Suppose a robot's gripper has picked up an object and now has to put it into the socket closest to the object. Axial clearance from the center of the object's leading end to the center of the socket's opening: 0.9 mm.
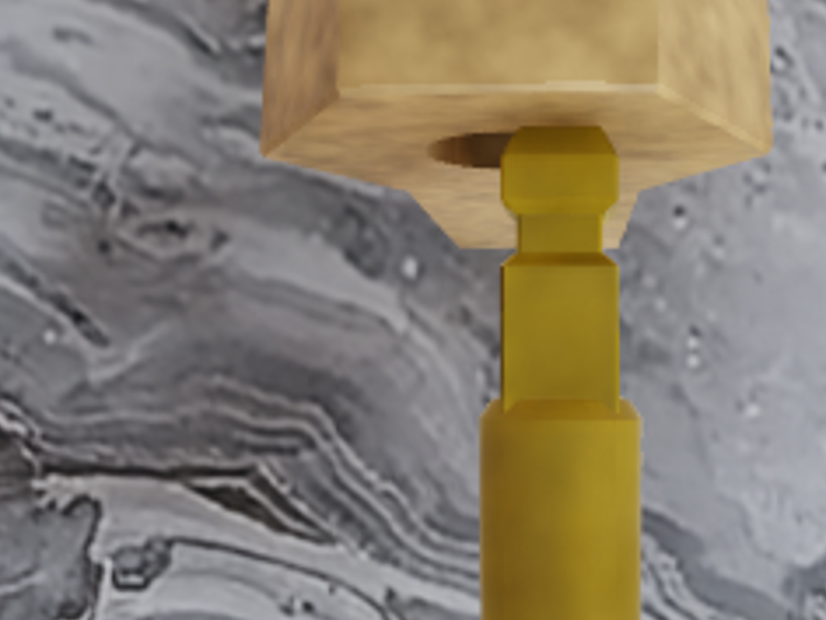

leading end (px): [560, 133]
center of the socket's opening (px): [512, 152]
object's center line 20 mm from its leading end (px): [560, 401]
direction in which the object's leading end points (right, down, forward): [0.00, -1.00, 0.00]
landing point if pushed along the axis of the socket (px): [560, 122]
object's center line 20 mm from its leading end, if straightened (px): [559, 401]
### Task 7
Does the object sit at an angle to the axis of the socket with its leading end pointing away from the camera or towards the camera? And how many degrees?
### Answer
0.9 degrees towards
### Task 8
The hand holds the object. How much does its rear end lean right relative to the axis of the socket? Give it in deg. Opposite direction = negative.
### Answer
0.1
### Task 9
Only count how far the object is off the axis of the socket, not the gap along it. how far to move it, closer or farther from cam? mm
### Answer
farther, 10.3 mm
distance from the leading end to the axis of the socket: 1.10 cm
